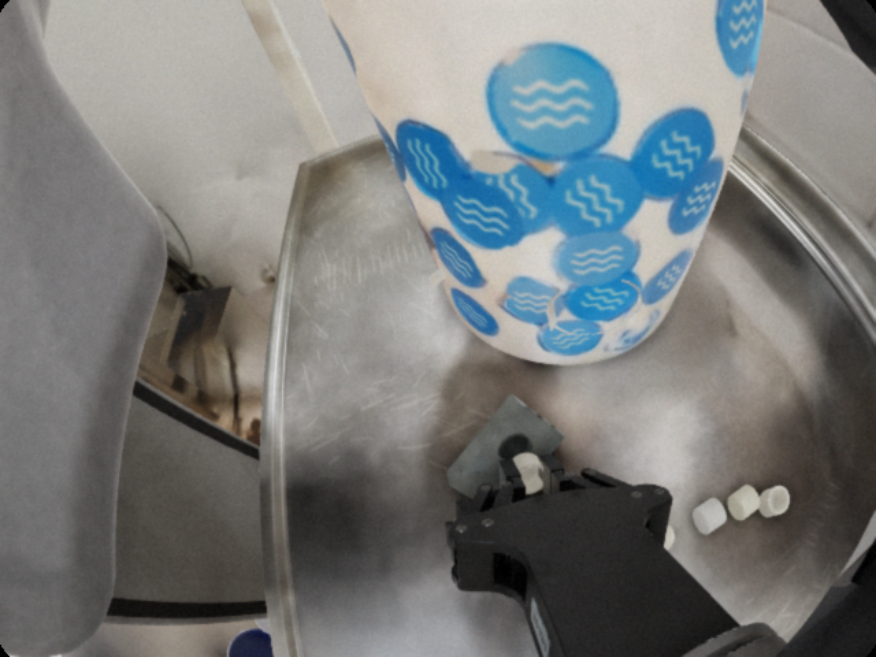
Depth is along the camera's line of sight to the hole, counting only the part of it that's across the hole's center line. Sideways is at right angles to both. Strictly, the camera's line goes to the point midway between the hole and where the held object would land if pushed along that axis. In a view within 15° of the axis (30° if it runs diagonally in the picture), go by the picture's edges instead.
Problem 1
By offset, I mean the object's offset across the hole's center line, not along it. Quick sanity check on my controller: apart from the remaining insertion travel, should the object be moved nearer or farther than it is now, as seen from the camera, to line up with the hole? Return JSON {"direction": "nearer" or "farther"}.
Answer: {"direction": "nearer"}
